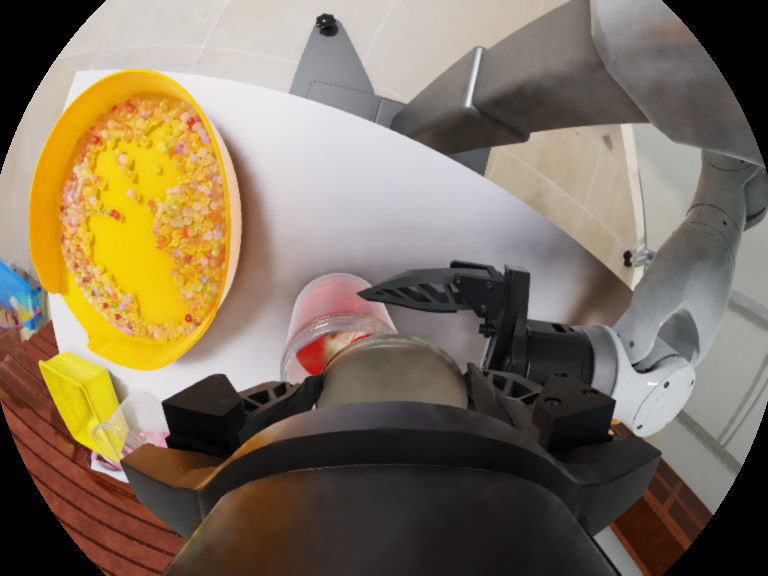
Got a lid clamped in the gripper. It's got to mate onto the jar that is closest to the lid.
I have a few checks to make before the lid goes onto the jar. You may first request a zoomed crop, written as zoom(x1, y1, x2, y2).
zoom(200, 246, 530, 576)
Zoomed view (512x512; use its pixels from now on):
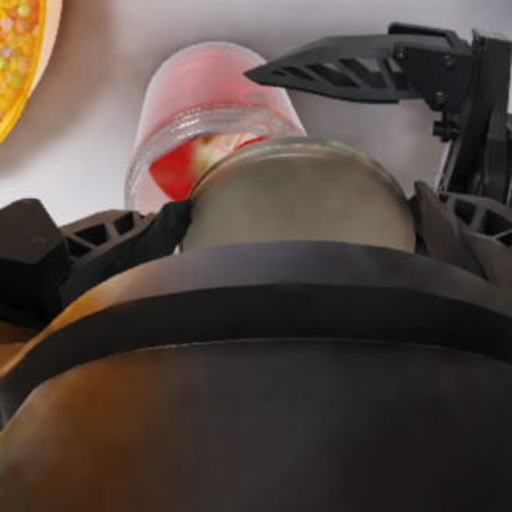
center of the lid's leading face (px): [296, 242]
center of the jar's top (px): [228, 216]
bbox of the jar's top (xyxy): [123, 125, 330, 283]
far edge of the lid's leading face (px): [308, 321]
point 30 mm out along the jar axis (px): [237, 272]
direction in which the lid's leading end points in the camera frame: [0.02, -0.21, 0.98]
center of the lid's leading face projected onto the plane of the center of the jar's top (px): [286, 209]
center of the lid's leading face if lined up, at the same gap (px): [233, 250]
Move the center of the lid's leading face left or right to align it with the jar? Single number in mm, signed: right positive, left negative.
-23
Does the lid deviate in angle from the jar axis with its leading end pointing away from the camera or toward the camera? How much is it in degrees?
away, 11°
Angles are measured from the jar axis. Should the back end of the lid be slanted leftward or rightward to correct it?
It should be slanted rightward.
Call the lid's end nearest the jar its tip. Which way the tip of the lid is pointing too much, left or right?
It points too much to the right.
